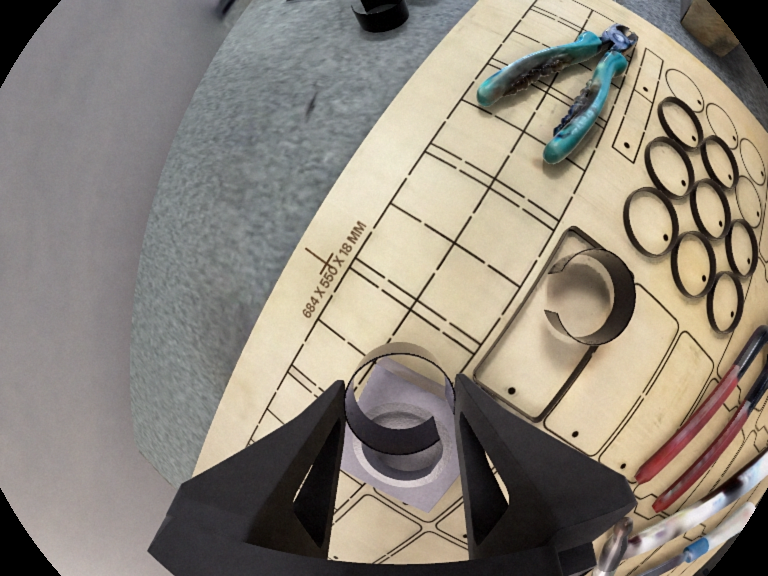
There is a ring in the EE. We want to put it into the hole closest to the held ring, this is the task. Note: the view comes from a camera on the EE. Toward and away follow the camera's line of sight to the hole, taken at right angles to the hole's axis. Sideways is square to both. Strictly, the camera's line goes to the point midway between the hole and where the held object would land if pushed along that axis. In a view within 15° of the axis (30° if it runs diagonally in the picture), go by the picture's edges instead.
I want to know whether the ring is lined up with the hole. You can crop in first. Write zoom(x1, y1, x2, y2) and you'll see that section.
zoom(220, 166, 630, 576)
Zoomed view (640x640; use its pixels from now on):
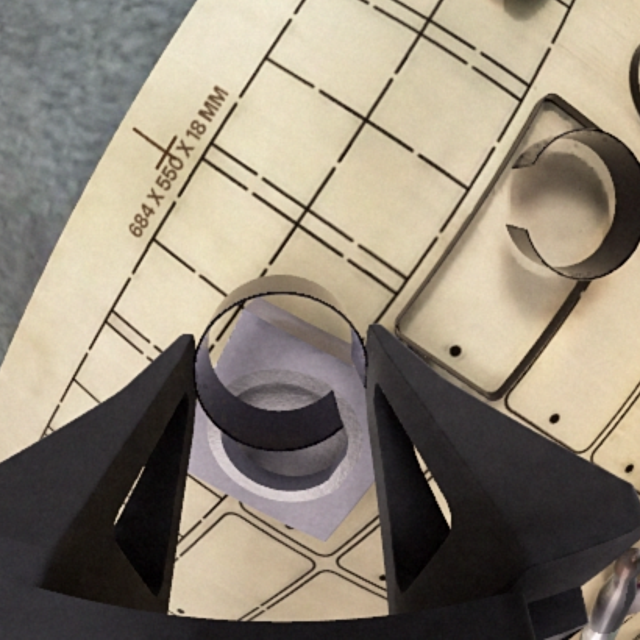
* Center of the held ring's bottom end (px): [280, 347]
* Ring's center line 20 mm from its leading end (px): [280, 372]
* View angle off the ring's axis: 18.9 degrees
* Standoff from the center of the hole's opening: 18.4 mm
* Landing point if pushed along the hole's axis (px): [292, 329]
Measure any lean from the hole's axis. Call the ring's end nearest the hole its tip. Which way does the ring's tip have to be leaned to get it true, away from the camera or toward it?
Toward
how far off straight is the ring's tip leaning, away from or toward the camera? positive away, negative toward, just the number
+5.3°
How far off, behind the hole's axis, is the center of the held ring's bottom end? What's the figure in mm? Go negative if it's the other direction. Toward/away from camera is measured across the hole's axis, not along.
-40.6
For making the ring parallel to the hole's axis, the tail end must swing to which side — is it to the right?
No
